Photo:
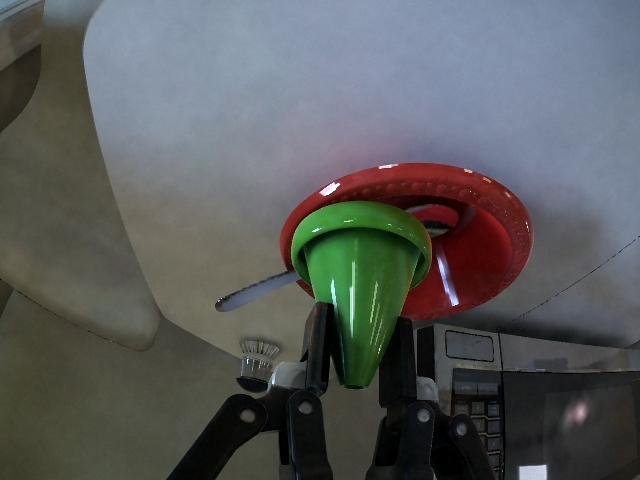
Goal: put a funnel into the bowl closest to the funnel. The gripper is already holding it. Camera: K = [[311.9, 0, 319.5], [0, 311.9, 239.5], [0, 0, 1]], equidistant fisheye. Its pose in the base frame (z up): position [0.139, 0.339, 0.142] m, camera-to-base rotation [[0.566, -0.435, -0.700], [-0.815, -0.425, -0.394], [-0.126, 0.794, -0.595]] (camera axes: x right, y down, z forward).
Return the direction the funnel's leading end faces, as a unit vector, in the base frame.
[-0.02, 0.01, -1.00]
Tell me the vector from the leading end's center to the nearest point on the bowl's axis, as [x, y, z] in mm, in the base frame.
[-2.5, -37.4, 0.0]
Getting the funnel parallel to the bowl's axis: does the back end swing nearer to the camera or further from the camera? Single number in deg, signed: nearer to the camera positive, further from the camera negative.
0
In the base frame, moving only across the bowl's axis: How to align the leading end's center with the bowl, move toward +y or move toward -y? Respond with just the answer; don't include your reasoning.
-y
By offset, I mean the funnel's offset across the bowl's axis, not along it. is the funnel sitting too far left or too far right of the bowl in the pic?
too far left
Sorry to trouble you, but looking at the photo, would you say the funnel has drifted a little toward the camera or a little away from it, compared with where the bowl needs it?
toward
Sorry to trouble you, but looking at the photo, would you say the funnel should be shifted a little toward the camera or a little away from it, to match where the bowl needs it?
away
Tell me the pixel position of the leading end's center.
(361, 248)
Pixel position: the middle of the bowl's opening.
(407, 273)
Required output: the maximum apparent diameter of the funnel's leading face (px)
137
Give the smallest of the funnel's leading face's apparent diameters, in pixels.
83
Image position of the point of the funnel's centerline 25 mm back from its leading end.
(360, 291)
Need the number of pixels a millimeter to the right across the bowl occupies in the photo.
1.7
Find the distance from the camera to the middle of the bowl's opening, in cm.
18.3 cm
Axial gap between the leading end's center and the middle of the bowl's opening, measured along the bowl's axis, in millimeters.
2.0 mm
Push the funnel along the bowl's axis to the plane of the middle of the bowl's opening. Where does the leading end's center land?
(362, 245)
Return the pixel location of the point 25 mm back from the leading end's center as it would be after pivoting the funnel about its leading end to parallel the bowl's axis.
(359, 291)
